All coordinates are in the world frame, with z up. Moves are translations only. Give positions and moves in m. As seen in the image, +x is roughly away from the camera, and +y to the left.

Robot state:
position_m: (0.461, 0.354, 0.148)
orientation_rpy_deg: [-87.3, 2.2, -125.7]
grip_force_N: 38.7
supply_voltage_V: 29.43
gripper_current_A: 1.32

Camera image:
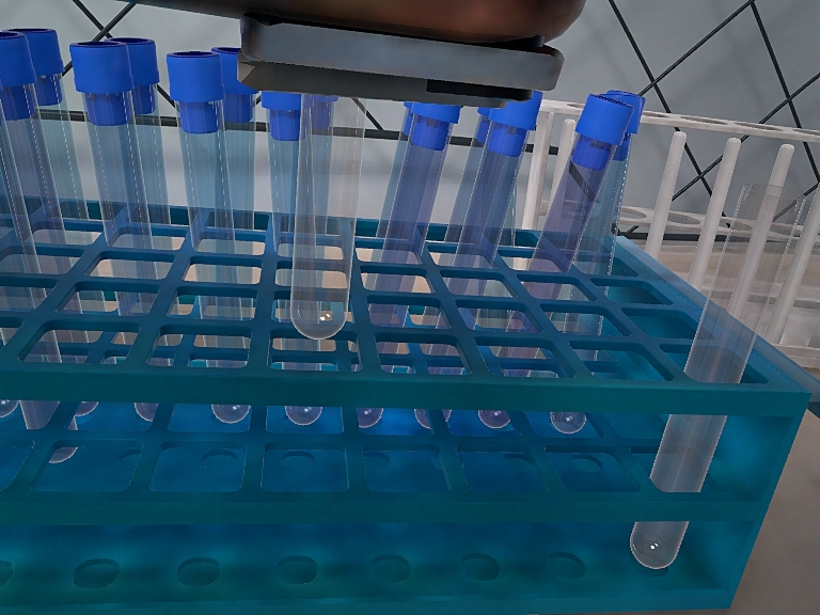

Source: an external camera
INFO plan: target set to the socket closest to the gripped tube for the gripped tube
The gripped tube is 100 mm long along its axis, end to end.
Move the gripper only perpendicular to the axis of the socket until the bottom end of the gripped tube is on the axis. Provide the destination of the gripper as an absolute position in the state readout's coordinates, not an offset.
(0.458, 0.354, 0.148)
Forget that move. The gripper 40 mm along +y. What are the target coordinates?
(0.461, 0.394, 0.148)
